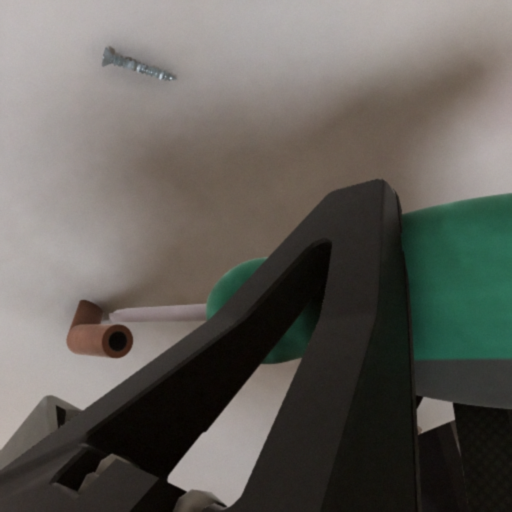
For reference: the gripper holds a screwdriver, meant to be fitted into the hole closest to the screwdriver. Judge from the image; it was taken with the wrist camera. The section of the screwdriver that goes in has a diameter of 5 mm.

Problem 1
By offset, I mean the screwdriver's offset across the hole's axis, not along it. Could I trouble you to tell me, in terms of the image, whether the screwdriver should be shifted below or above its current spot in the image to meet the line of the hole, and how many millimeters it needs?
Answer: Below, 10 mm
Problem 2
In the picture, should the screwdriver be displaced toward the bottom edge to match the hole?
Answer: Yes
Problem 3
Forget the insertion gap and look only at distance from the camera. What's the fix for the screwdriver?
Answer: Move it away from the camera.
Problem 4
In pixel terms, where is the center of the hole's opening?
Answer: [117, 341]
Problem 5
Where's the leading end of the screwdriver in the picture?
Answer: [110, 315]
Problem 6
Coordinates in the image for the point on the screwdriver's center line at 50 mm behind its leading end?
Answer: [179, 312]
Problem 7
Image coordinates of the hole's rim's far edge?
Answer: [126, 341]
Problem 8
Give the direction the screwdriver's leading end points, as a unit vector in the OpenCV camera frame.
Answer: [-0.64, 0.11, 0.76]
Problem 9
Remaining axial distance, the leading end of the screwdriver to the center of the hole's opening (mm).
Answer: 19 mm
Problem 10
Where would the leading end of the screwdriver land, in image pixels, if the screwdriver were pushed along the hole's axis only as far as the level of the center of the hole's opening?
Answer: [90, 316]
